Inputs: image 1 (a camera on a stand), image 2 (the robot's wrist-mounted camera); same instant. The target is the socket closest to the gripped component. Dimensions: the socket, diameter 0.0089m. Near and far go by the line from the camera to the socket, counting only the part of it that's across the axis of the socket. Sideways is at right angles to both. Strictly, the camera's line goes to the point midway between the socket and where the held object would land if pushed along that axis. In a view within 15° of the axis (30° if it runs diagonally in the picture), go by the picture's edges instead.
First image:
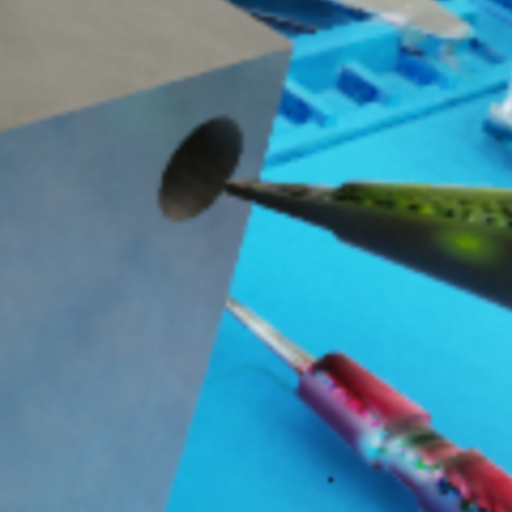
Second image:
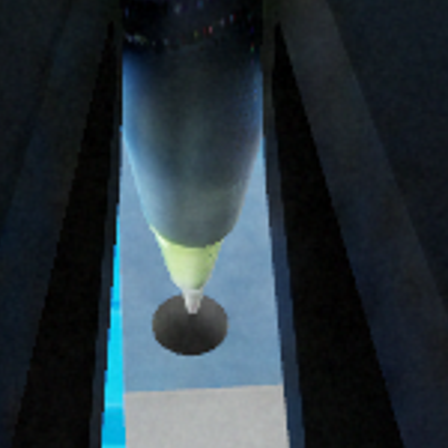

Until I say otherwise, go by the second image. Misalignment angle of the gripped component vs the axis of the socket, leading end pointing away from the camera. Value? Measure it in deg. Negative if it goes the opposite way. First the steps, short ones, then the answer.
If it were straight, the gripped component would be seen about 40° from end-on
It's seen about 21° from end-on
Its tail end leans 40 - 21 = 19° nearer to the camera, so its leading end points further from the camera
Answer: +19
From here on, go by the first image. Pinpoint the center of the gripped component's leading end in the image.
(228, 185)
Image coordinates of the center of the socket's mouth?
(201, 169)
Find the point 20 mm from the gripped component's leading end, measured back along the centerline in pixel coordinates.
(449, 236)
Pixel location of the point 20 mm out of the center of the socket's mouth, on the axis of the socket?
(399, 309)
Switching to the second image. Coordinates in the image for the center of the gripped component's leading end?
(192, 308)
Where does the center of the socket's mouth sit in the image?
(190, 323)
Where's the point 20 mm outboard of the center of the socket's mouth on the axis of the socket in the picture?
(188, 197)
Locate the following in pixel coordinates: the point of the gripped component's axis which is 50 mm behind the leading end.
(190, 77)
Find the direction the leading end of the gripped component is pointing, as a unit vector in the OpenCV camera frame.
[0.03, 0.58, 0.81]
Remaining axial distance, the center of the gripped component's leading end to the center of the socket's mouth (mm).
3.1 mm
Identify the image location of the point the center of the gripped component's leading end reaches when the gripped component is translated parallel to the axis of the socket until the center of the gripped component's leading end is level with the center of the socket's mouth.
(193, 326)
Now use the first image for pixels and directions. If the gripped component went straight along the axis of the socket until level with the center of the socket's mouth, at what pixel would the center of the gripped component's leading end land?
(199, 165)
